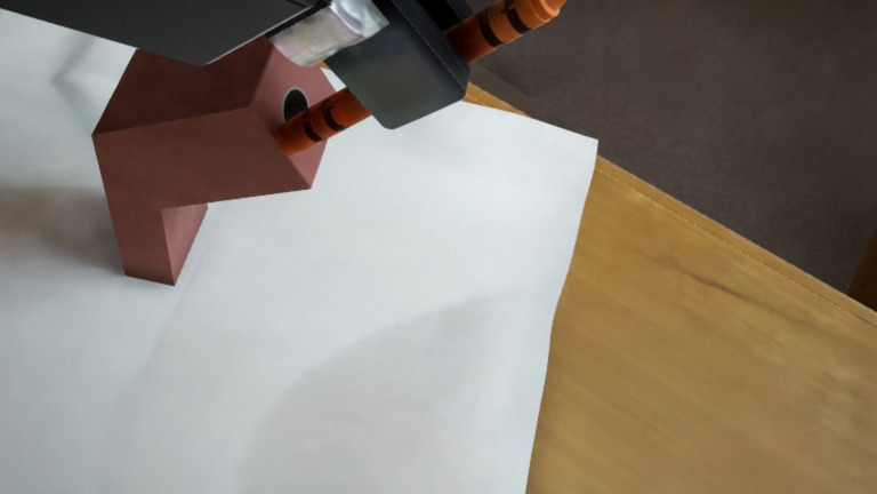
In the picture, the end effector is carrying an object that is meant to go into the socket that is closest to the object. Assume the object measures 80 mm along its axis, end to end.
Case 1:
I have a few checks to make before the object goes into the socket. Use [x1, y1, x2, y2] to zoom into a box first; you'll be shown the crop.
[200, 30, 400, 230]
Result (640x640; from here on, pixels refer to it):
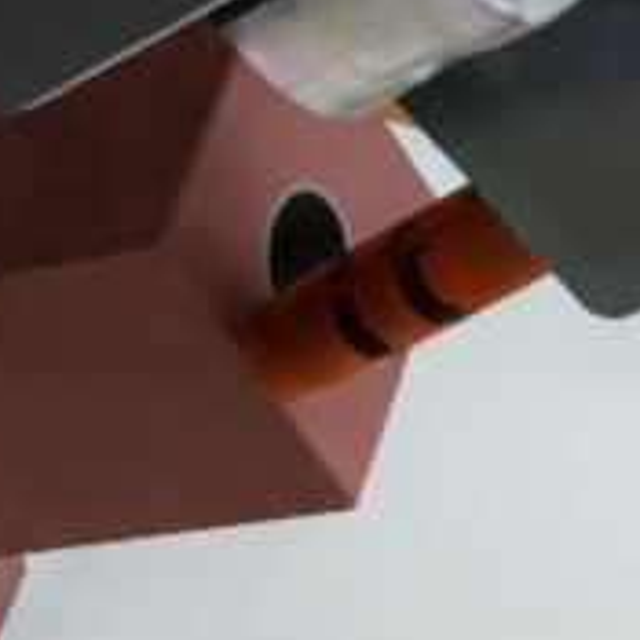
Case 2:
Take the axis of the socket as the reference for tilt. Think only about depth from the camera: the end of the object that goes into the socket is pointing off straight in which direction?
Away from the camera
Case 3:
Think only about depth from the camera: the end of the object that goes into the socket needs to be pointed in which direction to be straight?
Toward the camera
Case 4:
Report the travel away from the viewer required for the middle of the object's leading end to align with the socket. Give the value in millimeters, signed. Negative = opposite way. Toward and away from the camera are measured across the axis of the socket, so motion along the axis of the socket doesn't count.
8
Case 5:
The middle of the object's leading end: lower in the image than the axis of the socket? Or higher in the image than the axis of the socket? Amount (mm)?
Lower, 6 mm
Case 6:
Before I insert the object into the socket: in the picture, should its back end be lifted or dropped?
Dropped
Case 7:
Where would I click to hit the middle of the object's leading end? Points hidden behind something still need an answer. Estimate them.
(280, 353)
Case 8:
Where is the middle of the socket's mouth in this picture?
(309, 264)
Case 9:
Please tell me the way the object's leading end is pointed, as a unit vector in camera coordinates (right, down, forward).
[-0.76, 0.32, 0.56]
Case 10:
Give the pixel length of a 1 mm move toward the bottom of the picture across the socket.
13.2
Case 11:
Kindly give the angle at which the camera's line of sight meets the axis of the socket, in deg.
58.0°
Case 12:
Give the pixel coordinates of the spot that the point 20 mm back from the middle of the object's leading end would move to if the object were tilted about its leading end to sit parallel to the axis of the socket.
(513, 316)
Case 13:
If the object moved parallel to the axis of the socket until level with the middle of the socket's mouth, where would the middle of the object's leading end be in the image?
(269, 355)
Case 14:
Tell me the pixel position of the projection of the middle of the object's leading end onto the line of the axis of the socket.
(320, 262)
